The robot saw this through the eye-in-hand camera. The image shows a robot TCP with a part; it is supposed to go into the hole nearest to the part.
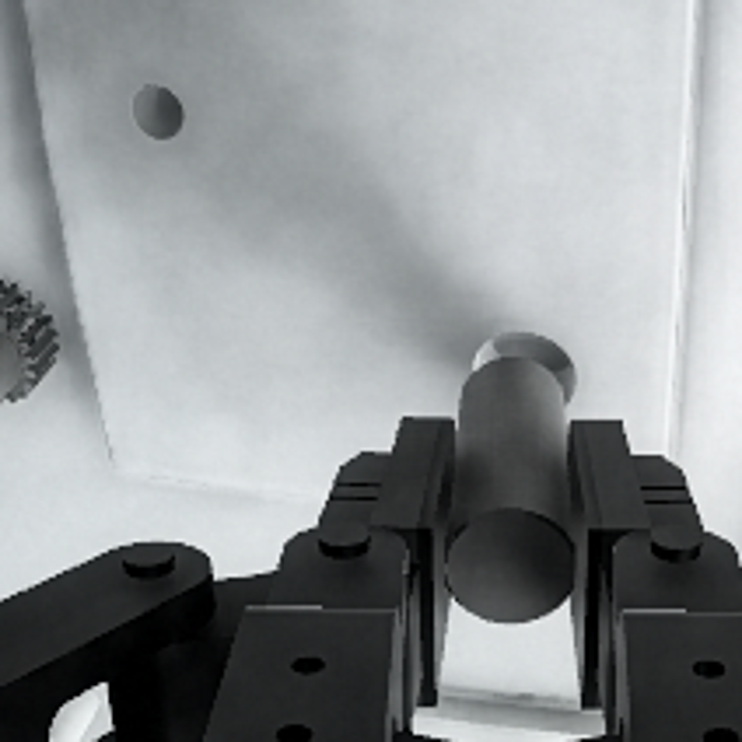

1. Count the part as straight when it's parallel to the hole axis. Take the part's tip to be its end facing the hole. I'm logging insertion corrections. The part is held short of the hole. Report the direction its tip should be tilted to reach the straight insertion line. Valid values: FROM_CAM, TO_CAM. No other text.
TO_CAM
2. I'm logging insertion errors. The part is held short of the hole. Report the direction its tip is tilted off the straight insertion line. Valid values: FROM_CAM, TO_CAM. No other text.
FROM_CAM
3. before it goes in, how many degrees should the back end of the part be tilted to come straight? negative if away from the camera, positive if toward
-13°
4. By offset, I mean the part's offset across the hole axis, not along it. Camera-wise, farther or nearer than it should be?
Nearer
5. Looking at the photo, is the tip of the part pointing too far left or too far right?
It's pointing too far left.
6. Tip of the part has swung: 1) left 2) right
1
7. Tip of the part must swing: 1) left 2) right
2
